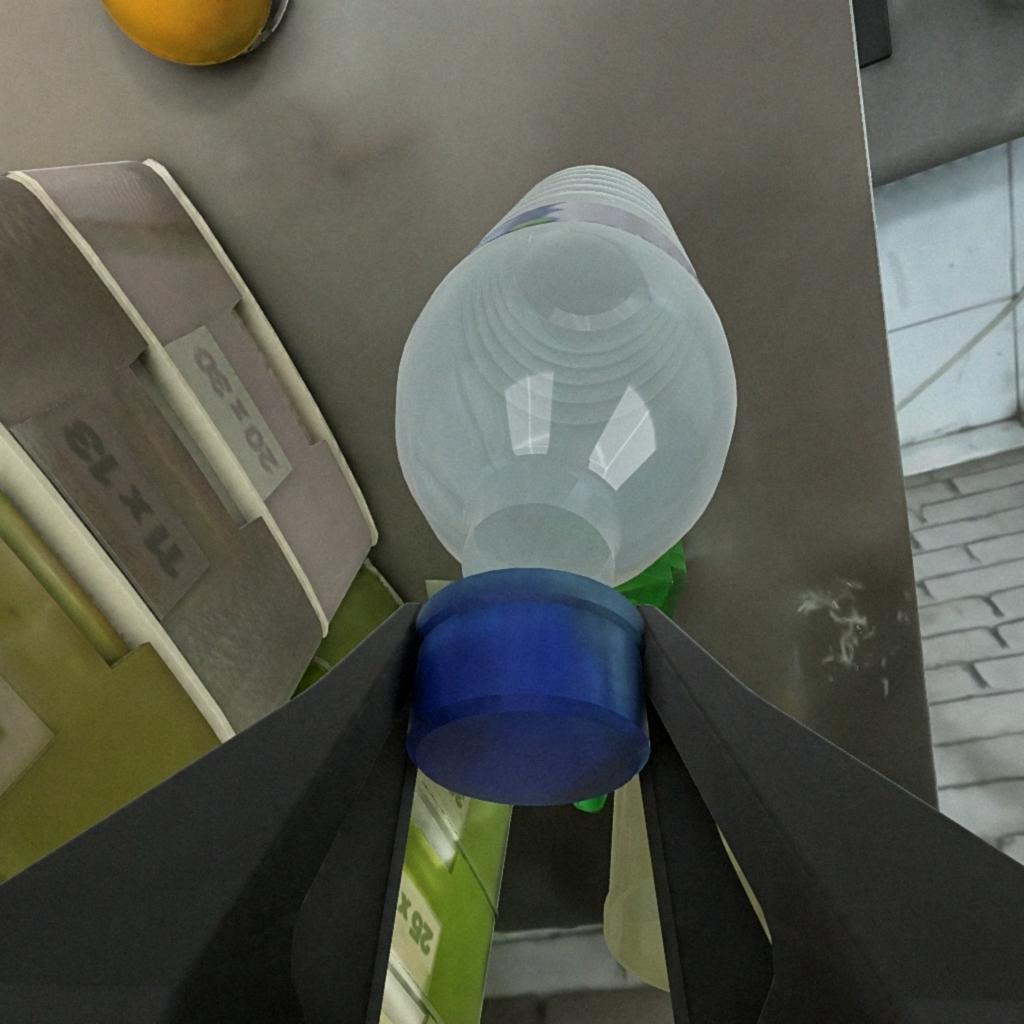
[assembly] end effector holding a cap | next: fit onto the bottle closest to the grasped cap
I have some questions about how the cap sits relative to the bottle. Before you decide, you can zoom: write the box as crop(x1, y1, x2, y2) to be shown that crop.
crop(360, 400, 740, 780)
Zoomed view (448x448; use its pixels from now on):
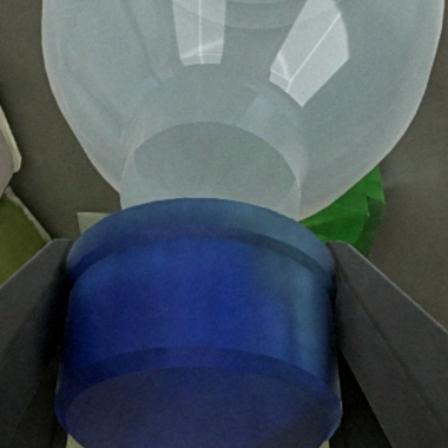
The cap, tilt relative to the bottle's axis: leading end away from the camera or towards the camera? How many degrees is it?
Towards, 17°
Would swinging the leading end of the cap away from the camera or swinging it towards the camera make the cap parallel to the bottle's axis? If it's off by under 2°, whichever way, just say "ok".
Away
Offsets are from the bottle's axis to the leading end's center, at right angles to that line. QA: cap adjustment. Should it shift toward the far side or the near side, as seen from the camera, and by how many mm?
Near side, 4 mm
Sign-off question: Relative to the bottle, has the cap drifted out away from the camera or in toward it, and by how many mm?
Out away from the camera, 4 mm
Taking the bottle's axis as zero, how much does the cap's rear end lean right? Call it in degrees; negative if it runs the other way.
6
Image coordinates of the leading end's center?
(199,281)
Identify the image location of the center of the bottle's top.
(208,201)
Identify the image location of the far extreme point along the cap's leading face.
(185,346)
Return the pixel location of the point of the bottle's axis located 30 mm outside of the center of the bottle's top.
(185,351)
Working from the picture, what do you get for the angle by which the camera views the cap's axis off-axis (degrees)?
57°
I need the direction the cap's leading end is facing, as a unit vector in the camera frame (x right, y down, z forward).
[0.03, -0.73, 0.68]
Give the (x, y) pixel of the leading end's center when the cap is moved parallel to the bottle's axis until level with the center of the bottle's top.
(208,221)
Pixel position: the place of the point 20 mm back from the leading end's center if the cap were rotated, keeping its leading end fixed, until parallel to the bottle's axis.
(182,397)
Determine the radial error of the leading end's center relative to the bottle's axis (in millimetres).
4 mm
